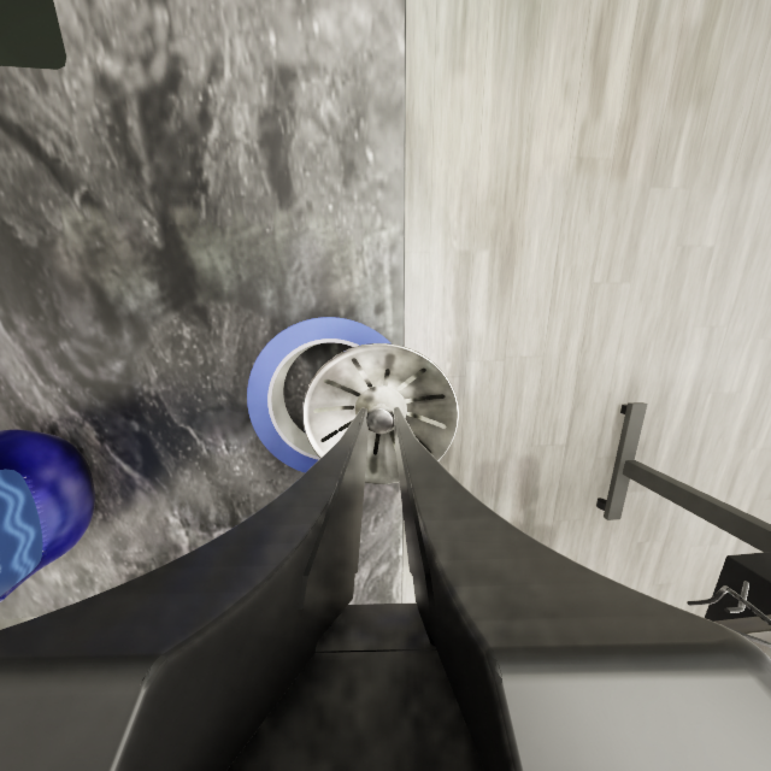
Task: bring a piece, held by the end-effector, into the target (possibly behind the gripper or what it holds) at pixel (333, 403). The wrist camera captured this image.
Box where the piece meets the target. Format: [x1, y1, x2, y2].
[180, 140, 590, 550]
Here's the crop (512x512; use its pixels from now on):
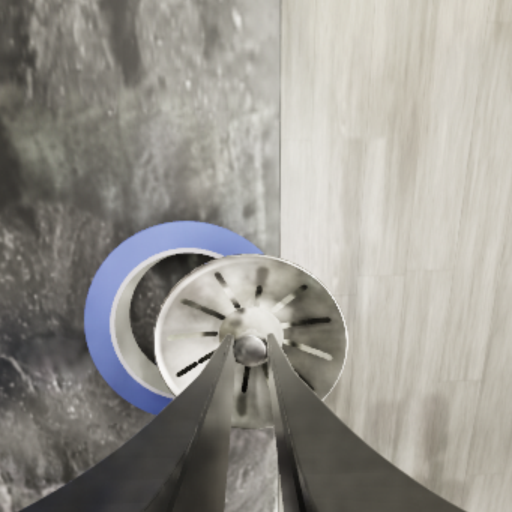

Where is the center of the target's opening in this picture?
(191, 328)

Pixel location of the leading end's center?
(250, 334)

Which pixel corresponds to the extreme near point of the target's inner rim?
(200, 253)

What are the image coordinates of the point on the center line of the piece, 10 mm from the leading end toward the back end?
(250, 344)

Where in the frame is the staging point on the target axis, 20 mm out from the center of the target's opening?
(185, 341)

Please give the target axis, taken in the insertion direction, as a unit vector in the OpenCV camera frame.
[-0.08, -0.22, 0.97]

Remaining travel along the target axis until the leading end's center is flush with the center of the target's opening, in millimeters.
13.9 mm

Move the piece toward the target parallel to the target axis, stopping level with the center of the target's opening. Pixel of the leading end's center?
(249, 326)

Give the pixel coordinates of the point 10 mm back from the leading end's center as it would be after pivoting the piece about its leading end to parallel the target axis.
(252, 341)

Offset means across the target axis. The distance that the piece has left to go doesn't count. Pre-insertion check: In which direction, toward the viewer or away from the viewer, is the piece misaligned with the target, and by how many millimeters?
Toward the viewer, 5.1 mm

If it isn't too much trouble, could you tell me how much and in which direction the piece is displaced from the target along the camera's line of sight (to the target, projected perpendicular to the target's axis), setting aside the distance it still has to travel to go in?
5.1 mm toward the camera

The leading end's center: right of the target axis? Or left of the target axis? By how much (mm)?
29.4 mm right

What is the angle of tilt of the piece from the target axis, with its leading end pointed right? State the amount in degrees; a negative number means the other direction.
3

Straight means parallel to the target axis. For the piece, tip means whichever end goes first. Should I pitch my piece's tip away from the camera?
Yes.

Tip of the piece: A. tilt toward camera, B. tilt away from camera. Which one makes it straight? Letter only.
B
